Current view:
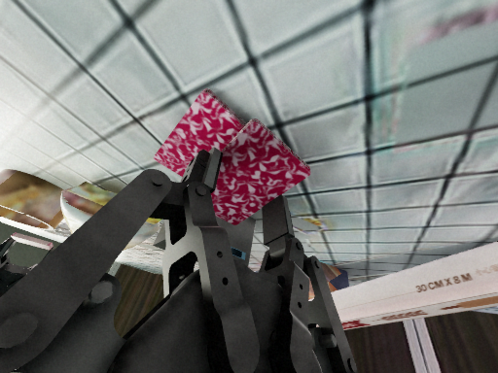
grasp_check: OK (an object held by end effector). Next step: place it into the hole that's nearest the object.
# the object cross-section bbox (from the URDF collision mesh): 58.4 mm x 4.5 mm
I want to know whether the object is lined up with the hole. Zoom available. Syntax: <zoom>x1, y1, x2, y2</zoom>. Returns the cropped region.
<zoom>110, 60, 350, 300</zoom>
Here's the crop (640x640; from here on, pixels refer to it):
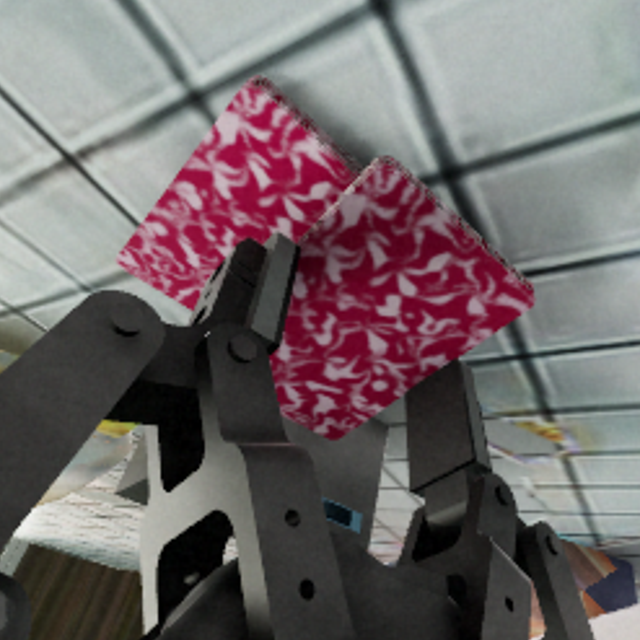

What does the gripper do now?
Swing the object's tail end 11 degrees toward the bottom of the picture and 9 degrees nearer to the camera, pivoting on its leading end. Move the object 32.6 mm toward the bottom of the picture and 12.0 mm further from the camera. Then guide it straight in.

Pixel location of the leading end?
(266, 402)

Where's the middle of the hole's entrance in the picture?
(290, 493)

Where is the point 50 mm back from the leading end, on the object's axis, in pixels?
(365, 320)

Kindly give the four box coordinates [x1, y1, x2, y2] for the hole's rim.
[217, 455, 351, 527]

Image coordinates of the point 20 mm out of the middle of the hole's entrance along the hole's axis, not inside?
(321, 485)

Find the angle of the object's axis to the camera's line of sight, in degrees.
45 degrees

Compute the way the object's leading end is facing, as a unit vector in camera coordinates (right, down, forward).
[-0.67, 0.54, 0.51]

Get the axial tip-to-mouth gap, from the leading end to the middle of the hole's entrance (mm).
22.5 mm

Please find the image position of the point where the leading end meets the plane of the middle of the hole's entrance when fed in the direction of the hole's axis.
(235, 419)

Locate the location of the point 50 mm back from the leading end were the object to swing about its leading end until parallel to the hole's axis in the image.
(361, 352)
